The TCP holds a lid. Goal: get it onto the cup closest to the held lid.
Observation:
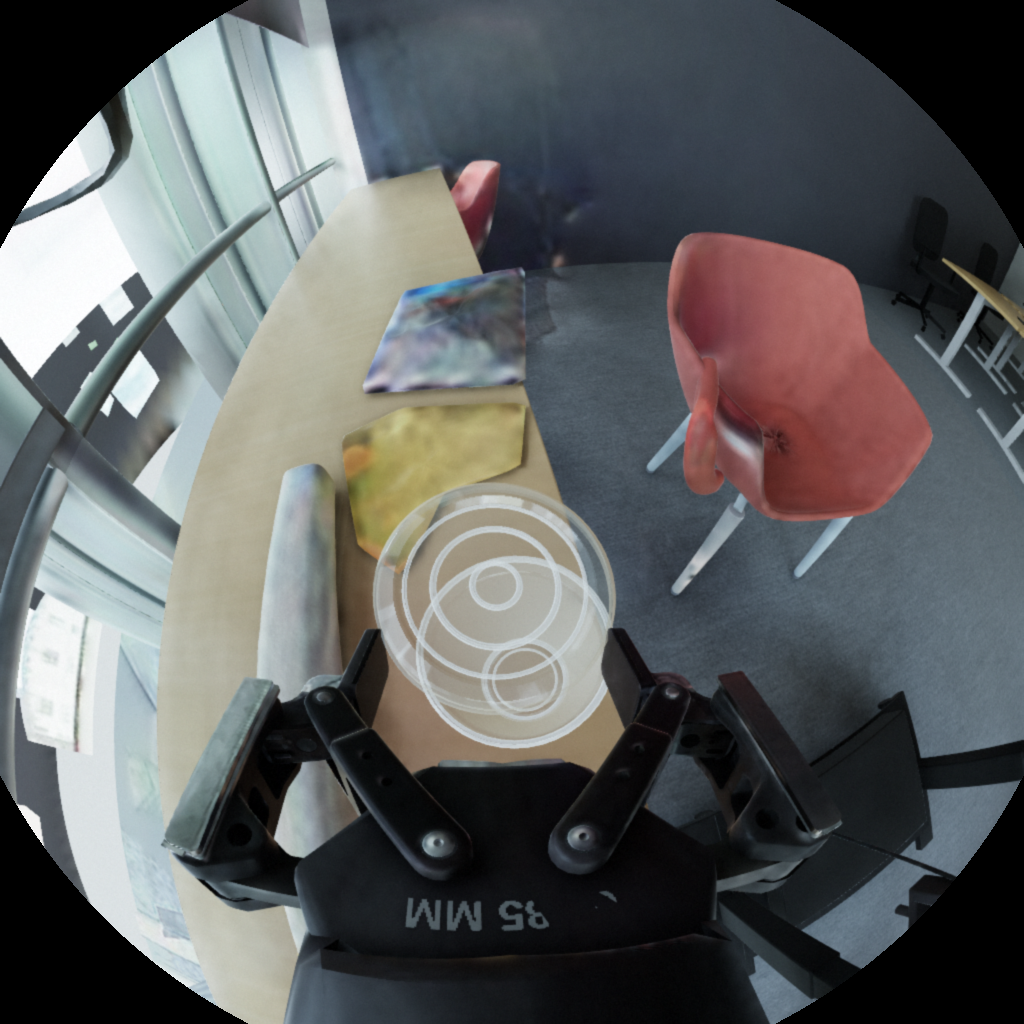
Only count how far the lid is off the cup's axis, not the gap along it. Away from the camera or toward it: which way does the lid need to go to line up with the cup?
toward
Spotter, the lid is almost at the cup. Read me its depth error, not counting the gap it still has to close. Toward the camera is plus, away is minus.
-17.0 mm
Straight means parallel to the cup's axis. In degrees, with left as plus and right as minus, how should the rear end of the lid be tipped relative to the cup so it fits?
+9°
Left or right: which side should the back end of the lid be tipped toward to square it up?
Left
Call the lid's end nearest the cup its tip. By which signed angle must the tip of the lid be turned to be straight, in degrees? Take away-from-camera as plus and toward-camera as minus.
-4°
